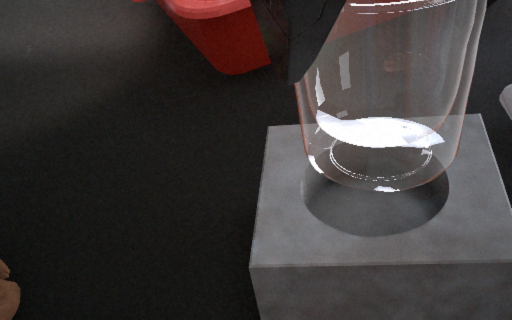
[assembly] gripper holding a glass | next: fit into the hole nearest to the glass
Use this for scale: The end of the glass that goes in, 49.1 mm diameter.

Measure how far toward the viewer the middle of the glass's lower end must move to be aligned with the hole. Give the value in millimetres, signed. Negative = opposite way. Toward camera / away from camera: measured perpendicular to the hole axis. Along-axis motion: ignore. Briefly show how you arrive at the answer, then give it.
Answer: Bottom at [380, 151], hole at [373, 182]
Gap along the axis ≈ 20.6 mm
Pushed straight in, it lands at [381, 198]
Its miss has a component of 16.4 px toward the viewer
Scale that way ≈ 1.98 px/mm
Offset = 16.4 / 1.98 = 8.3 mm
=> -8.3
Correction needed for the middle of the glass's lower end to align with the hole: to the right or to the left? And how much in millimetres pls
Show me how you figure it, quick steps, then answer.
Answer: Bottom at [380, 151], hole at [373, 182]
Gap along the axis ≈ 20.6 mm
Pushed straight in, it lands at [381, 198]
Its miss has a component of 7.1 px to the right
Scale that way ≈ 2.96 px/mm
Offset = 7.1 / 2.96 = 2.4 mm
=> Left, 2.4 mm
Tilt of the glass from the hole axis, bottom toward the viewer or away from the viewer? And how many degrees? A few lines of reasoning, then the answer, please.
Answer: If it were straight, the glass would be seen about 51° from end-on
It's seen about 56° from end-on
Its rear end leans 56 - 51 = 5° away from the viewer, so its bottom points toward the viewer
=> Toward, 5 degrees
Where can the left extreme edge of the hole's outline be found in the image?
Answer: [300, 183]
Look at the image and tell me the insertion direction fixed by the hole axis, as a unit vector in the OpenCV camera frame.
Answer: [0.14, 0.77, 0.63]
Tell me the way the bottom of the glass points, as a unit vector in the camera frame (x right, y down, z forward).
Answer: [0.12, 0.82, 0.55]
